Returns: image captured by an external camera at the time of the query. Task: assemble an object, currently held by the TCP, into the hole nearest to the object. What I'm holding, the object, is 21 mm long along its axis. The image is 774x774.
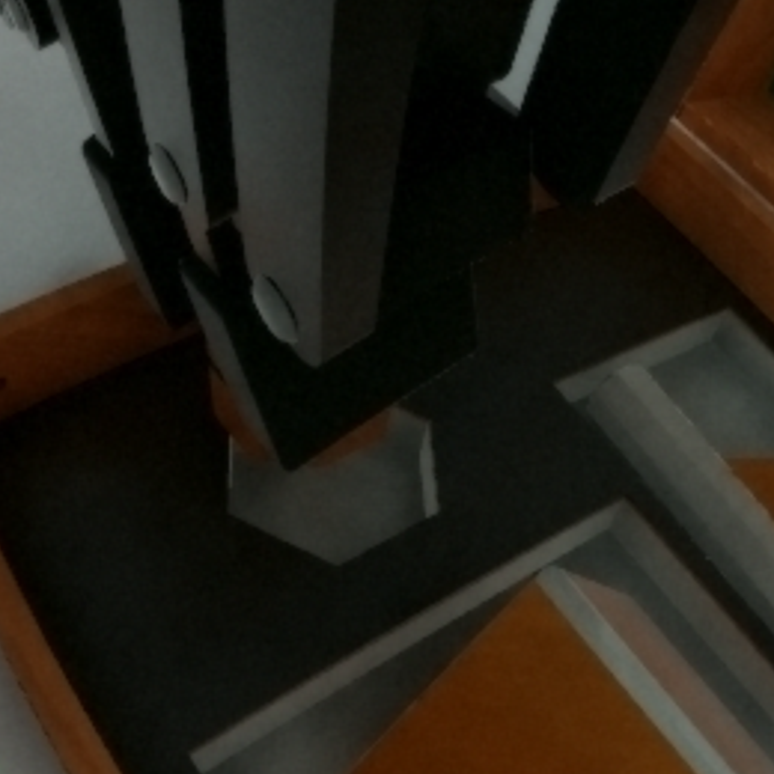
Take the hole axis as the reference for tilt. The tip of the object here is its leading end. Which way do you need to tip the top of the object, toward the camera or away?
toward
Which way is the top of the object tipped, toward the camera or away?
away
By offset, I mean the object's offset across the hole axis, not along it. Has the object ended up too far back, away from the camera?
Yes
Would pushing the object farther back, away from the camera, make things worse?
Yes
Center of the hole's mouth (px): (332, 462)
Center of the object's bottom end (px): (306, 405)
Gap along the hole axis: 2 mm
